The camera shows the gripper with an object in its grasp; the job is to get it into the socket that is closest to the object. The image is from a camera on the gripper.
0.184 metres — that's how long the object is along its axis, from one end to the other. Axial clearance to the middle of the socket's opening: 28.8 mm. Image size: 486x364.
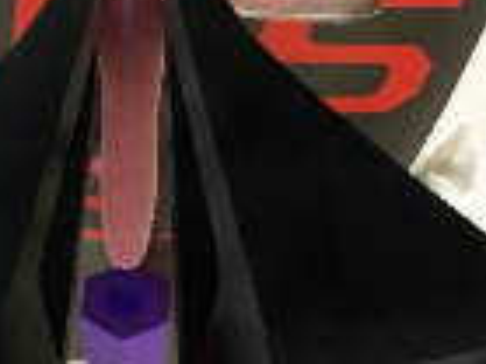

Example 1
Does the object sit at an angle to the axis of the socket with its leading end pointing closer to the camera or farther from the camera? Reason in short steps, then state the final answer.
If it were straight, the object would be seen about 30° from end-on
It's seen about 25° from end-on
Its rear end leans 30 - 25 = 5° closer to the camera, so its leading end points farther from the camera
So: farther

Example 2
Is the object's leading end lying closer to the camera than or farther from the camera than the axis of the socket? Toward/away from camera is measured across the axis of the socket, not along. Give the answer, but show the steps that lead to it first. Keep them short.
Leading end at (125, 264), socket at (126, 300)
Gap along the axis ≈ 28.8 mm
Pushed straight in, it lands at (126, 310)
Its miss has a component of 10.1 px closer to the camera
Scale that way ≈ 2.82 px/mm
Offset = 10.1 / 2.82 = 3.6 mm
So: closer

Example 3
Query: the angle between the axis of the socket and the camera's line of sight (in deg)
27 degrees

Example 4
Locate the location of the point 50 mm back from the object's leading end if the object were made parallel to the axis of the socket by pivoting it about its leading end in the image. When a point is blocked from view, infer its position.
(124, 151)
